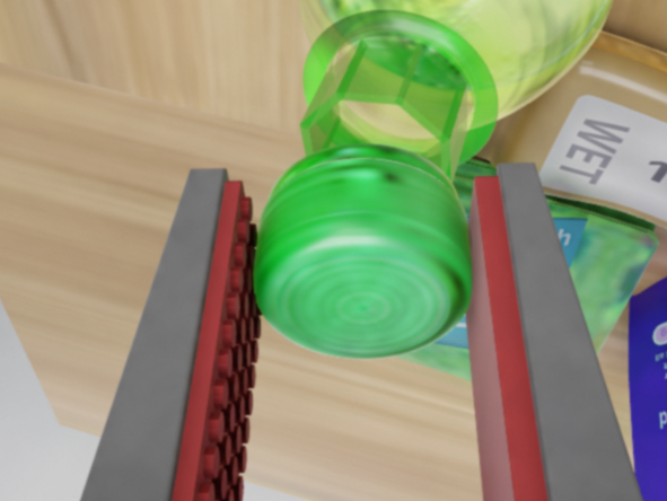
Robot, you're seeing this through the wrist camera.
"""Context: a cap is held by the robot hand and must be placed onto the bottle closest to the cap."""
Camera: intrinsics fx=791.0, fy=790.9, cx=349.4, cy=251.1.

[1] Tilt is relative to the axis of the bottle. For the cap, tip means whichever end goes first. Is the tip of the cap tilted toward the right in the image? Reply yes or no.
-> no

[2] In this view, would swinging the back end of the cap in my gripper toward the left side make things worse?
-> No

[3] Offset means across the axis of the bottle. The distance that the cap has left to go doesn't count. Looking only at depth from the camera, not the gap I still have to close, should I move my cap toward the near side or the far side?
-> Toward the near side.

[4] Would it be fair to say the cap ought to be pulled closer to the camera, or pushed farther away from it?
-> pulled

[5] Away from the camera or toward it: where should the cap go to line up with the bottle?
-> Toward it

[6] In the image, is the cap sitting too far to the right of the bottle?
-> Yes

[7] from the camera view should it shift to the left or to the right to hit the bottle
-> to the left

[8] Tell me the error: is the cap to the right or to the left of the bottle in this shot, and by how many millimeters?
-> To the right, 1.3 millimeters
